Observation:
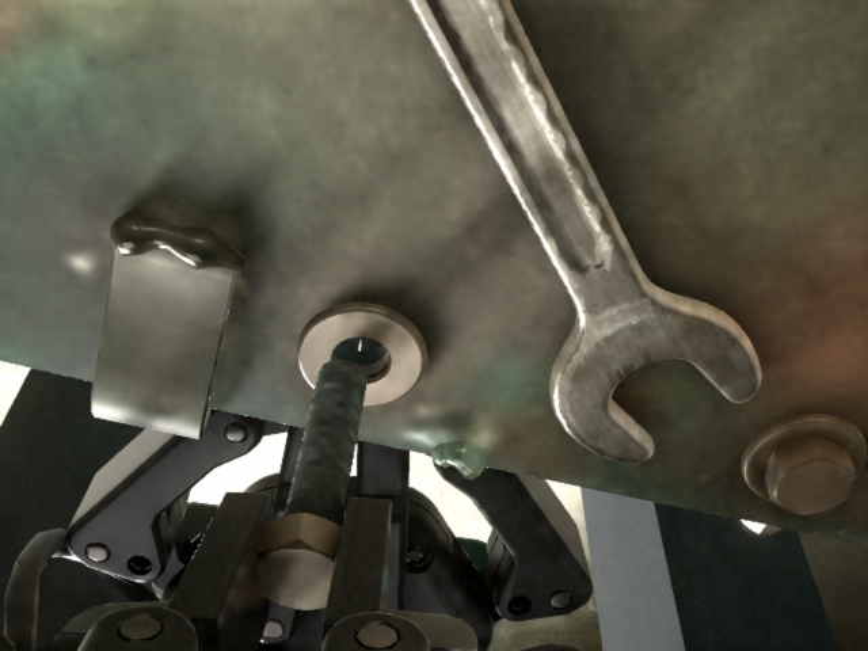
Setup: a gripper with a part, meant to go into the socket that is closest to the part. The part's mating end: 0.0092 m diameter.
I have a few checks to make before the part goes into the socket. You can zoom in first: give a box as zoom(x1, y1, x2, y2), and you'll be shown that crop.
zoom(220, 270, 470, 520)
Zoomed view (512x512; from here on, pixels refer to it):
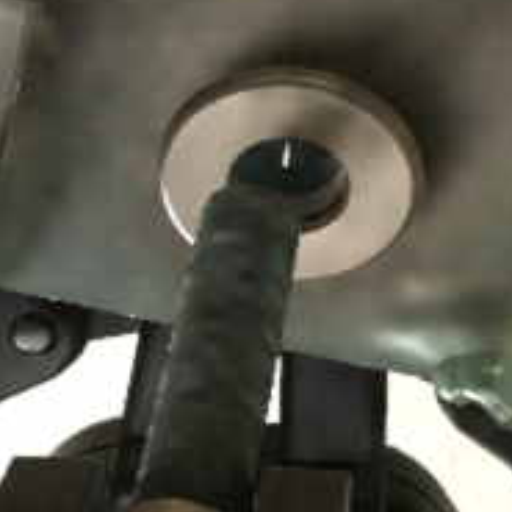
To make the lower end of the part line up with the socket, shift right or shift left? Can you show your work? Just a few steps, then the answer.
Leading end at (252, 216), socket at (288, 186)
Gap along the axis ≈ 1.5 mm
Pushed straight in, it lands at (254, 206)
Its miss has a component of 32.1 px left
Scale that way ≈ 11.15 px/mm
Offset = 32.1 / 11.15 = 2.9 mm
Answer: Right
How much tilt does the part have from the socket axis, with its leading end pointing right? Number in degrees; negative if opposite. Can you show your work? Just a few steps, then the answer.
Leading end at (252, 216)
30 mm back along its center line: (199, 465)
If it were straight, that would be at (219, 462)
The difference has a component of 18.8 px left
At about 12.82 px/mm, that's 18.8 / 12.82 = 1.5 mm
Its back end leans asin(1.5 / 30) = 3° that way, so its leading end points right
Answer: 3
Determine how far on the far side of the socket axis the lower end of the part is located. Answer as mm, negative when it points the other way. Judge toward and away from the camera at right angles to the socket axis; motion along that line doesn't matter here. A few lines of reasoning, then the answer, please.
Leading end at (252, 216), socket at (288, 186)
Gap along the axis ≈ 1.5 mm
Pushed straight in, it lands at (254, 206)
Its miss has a component of 23.5 px to the far side
Scale that way ≈ 8.65 px/mm
Offset = 23.5 / 8.65 = 2.7 mm
Answer: 2.7
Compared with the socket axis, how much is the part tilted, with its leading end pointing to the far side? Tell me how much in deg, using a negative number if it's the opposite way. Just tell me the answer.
-1
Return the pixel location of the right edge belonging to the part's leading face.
(303, 224)
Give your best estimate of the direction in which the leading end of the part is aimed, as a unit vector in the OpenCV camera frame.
[0.07, -0.61, 0.79]
